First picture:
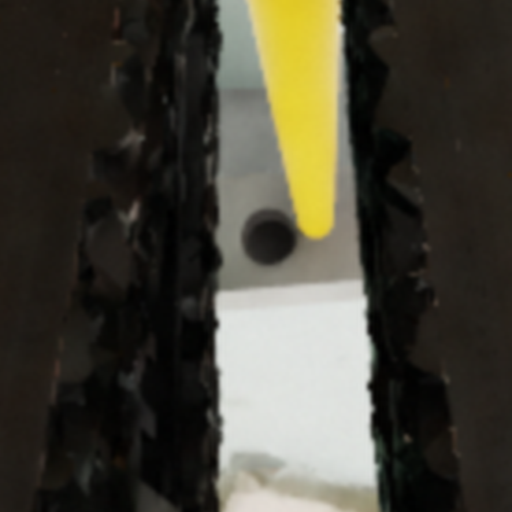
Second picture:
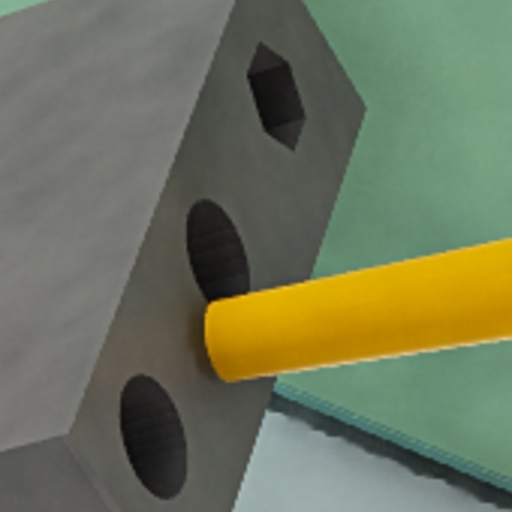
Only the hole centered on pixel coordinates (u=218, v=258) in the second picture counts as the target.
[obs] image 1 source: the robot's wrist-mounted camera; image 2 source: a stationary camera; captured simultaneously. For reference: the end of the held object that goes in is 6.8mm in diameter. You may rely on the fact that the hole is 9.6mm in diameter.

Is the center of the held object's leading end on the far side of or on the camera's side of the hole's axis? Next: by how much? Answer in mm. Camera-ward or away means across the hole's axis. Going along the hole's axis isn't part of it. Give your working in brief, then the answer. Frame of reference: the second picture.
Leading end at (222, 341), hole at (218, 258)
Gap along the axis ≈ 1.4 mm
Pushed straight in, it lands at (206, 345)
Its miss has a component of 35.1 px towards the camera
Scale that way ≈ 5.98 px/mm
Offset = 35.1 / 5.98 = 5.9 mm
Answer: 5.9 mm to the camera's side
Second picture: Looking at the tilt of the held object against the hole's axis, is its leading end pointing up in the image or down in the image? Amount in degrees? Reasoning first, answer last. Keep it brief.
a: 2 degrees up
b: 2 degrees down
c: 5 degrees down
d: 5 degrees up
Leading end at (222, 341)
10 mm back along its center line: (342, 319)
If it were straight, that would be at (336, 309)
The difference has a component of 11.2 px down in the image
At about 13.31 px/mm, that's 11.2 / 13.31 = 0.8 mm
Its tail end leans asin(0.8 / 10) = 5° that way, so its leading end points up in the image
Answer: d
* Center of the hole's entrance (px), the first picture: (268, 236)
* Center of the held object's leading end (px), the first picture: (315, 219)
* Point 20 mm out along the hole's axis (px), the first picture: (264, 219)
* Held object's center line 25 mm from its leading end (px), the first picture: (312, 178)
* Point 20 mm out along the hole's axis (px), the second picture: (446, 192)
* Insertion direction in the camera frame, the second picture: [-0.80, 0.25, 0.54]
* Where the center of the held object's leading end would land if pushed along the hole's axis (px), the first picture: (315, 220)
